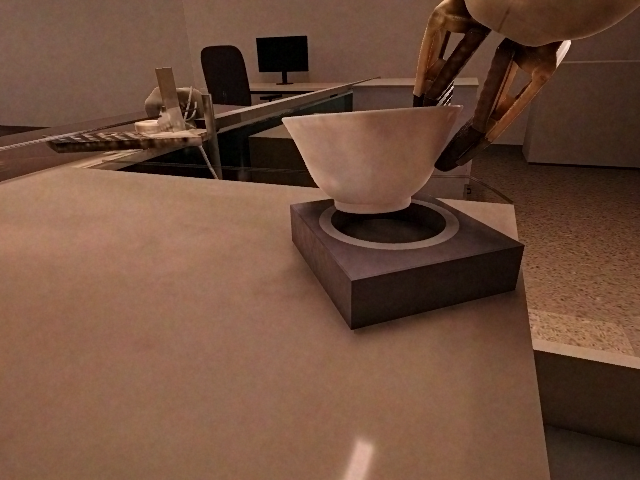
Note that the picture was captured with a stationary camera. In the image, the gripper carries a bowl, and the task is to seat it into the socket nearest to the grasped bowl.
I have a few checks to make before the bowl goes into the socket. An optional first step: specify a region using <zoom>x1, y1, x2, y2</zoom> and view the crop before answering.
<zoom>240, 50, 500, 310</zoom>
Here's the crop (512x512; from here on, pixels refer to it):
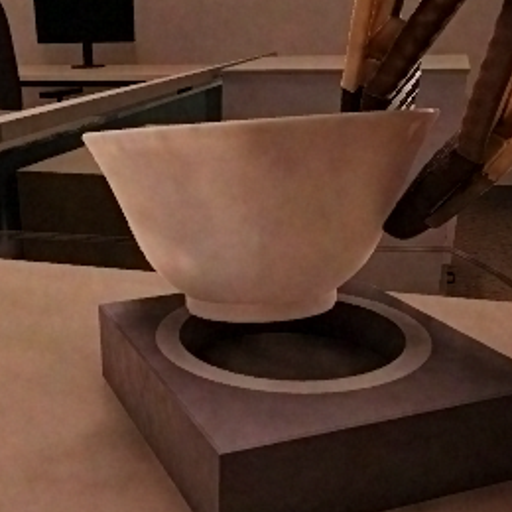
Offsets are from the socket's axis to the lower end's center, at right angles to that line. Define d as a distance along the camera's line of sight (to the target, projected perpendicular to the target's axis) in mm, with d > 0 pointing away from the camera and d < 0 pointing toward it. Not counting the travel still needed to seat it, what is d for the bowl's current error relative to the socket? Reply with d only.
11.6
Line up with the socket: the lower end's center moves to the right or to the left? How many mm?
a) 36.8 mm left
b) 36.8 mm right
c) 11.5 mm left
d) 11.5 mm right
d
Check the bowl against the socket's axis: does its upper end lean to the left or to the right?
Left
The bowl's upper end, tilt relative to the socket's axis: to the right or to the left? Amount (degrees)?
3 degrees left
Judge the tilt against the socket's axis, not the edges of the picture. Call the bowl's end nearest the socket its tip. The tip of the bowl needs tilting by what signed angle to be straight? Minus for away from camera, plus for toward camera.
-8°
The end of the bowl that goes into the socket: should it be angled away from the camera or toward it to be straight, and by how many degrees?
Away from the camera, 8°
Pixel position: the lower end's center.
(260,305)
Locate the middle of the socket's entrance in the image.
(290,332)
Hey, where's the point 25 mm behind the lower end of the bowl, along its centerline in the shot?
(258,240)
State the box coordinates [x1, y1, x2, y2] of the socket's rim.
[179, 295, 406, 380]
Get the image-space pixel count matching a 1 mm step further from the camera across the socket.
1.0
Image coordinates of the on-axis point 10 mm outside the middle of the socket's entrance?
(291,307)
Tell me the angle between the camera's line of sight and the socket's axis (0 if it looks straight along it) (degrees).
68
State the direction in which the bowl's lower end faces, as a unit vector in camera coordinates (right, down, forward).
[0.07, 0.95, 0.29]
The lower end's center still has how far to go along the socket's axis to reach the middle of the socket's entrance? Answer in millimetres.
6.2 mm
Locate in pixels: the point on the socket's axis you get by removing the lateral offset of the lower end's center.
(290,317)
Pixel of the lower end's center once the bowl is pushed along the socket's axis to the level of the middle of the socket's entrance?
(260,320)
